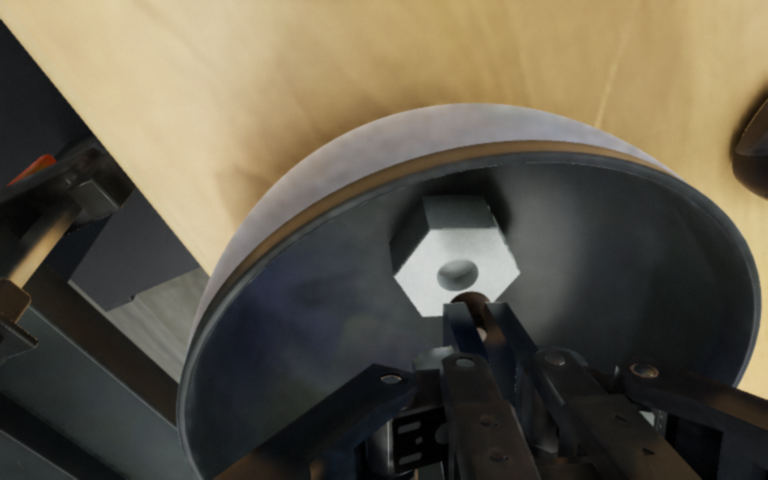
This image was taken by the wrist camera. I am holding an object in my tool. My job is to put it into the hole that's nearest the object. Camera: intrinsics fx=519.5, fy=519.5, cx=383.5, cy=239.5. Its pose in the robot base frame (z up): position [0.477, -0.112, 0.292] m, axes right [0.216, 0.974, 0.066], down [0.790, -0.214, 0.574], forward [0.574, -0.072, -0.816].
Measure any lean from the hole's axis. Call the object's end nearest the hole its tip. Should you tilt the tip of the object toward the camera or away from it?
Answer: toward

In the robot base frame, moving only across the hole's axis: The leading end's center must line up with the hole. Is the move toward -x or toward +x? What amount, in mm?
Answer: +x, 3.6 mm

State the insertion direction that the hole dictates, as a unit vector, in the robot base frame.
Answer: [0.00, 0.00, -1.00]

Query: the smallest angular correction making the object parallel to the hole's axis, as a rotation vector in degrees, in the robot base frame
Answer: [-1, 6, 0]

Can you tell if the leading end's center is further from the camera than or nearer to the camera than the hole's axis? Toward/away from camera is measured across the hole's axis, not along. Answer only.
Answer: Nearer

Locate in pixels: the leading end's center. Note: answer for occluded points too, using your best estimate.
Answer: (469, 308)

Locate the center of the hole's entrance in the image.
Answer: (457, 275)

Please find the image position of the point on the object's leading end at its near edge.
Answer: (464, 291)

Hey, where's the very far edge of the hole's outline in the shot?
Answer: (462, 290)

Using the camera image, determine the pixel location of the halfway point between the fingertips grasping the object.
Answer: (474, 331)

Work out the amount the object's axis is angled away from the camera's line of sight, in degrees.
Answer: 39 degrees

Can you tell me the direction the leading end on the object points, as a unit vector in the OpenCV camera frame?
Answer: [-0.02, -0.50, 0.87]

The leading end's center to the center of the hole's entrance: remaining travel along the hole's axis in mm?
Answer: 22.5 mm

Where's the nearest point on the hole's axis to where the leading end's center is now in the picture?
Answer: (469, 316)

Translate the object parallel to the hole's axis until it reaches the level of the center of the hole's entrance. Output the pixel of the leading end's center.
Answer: (457, 268)

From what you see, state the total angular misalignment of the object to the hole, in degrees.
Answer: 6 degrees
